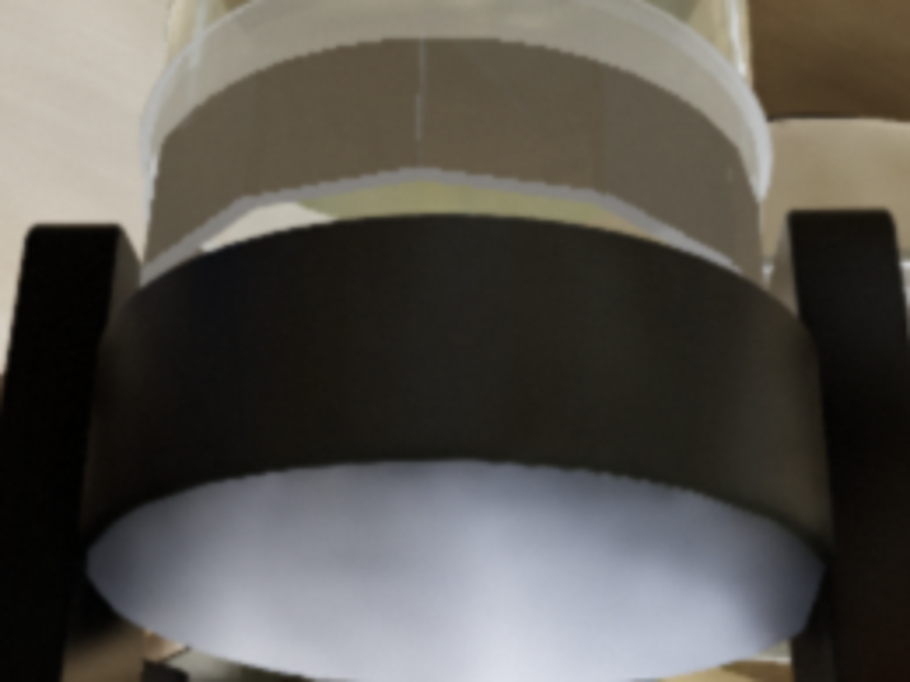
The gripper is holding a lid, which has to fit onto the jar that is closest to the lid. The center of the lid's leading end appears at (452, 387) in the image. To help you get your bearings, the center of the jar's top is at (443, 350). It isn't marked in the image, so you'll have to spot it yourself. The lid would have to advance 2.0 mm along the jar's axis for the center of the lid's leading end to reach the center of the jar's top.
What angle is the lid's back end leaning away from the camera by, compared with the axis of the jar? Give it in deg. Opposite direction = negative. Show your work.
Leading end at (452, 387)
10 mm back along its center line: (450, 521)
If it were straight, that would be at (448, 516)
The difference has a component of 4.4 px away from the camera
At about 5.95 px/mm, that's 4.4 / 5.95 = 0.7 mm
Its back end leans asin(0.7 / 10) = 4° that way, so its leading end points toward the camera
So: 4
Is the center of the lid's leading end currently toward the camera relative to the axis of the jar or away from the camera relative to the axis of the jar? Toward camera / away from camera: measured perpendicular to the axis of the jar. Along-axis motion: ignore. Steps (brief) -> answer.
Leading end at (452, 387), jar at (443, 350)
Gap along the axis ≈ 2.0 mm
Pushed straight on, it lands at (453, 362)
Its miss has a component of 11.9 px away from the camera
Scale that way ≈ 6.76 px/mm
Offset = 11.9 / 6.76 = 1.8 mm
So: Away
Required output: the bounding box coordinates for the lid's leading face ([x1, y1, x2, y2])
[97, 210, 818, 510]
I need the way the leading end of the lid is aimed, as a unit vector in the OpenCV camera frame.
[0.06, -0.86, 0.50]
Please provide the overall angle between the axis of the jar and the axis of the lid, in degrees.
4 degrees
